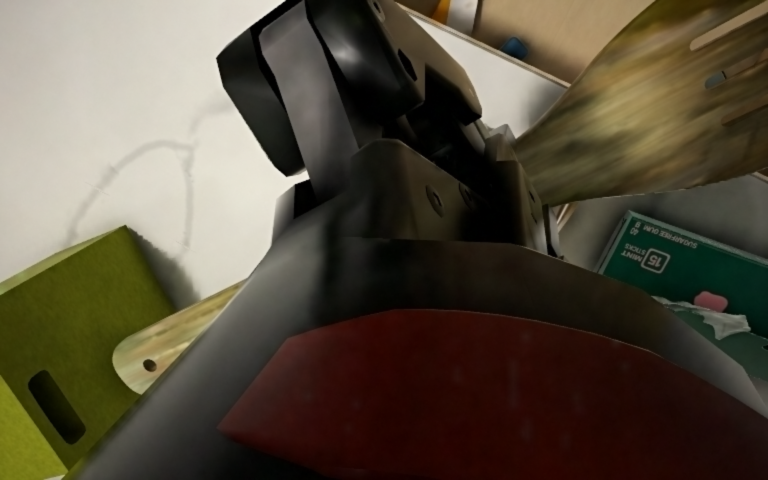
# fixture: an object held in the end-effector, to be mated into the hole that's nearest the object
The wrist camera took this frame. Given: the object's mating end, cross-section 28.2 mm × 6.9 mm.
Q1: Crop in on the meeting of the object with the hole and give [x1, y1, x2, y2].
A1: [0, 190, 290, 480]
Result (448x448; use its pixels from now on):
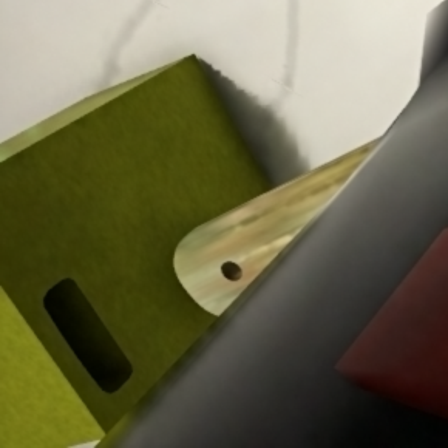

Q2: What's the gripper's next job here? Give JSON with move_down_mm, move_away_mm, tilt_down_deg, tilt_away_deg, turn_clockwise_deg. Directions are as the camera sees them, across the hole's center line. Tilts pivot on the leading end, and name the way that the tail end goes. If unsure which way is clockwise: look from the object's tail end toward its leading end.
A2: {"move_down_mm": 4.9, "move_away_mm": -21.0, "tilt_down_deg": 8, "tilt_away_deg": 1, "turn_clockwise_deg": 0}

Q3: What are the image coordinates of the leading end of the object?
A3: (191, 287)

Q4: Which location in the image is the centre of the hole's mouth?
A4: (88, 337)

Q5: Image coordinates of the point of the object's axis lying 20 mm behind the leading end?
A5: (244, 261)

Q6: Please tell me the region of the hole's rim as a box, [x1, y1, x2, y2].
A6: [44, 279, 132, 391]

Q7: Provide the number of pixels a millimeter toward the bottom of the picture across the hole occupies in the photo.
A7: 3.9

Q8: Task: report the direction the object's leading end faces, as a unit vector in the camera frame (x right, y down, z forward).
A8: [-0.85, 0.43, 0.31]

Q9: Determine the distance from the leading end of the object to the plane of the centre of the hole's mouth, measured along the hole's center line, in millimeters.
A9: 15.6

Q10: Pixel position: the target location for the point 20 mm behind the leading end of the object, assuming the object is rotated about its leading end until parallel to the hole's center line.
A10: (248, 270)

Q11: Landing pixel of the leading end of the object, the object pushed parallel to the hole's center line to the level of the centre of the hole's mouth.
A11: (150, 300)

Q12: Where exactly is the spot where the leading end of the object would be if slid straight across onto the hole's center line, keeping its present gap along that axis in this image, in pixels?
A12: (133, 324)
